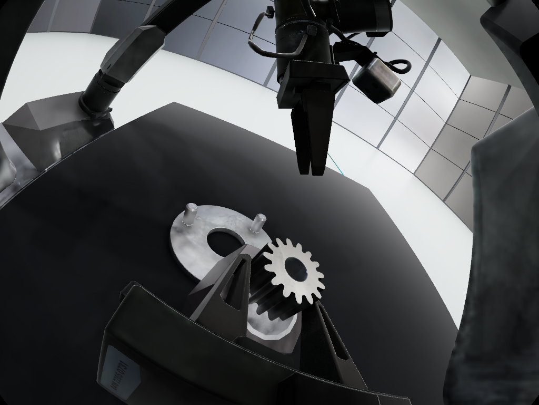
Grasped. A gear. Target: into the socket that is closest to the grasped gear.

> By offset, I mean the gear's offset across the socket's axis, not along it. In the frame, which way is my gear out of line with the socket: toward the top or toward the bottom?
top
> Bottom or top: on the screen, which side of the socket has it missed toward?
top
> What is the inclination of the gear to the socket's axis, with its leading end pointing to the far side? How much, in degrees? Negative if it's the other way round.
3
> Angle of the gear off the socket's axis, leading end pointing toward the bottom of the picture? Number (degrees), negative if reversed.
12
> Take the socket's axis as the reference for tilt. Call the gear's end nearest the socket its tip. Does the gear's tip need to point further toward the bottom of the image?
No
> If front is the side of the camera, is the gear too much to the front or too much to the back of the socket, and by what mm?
Too much to the front, 2 mm.
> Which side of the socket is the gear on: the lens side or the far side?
the lens side
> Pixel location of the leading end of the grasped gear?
(271, 289)
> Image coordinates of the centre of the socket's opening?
(269, 299)
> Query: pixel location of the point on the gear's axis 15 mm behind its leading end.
(285, 278)
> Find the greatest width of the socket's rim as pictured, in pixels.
71
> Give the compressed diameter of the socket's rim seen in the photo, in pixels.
54
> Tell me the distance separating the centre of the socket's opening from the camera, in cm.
14.8 cm
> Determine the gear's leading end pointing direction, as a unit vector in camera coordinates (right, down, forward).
[-0.53, 0.66, 0.53]
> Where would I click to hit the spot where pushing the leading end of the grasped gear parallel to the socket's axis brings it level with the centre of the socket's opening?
(263, 291)
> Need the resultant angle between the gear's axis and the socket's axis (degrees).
12
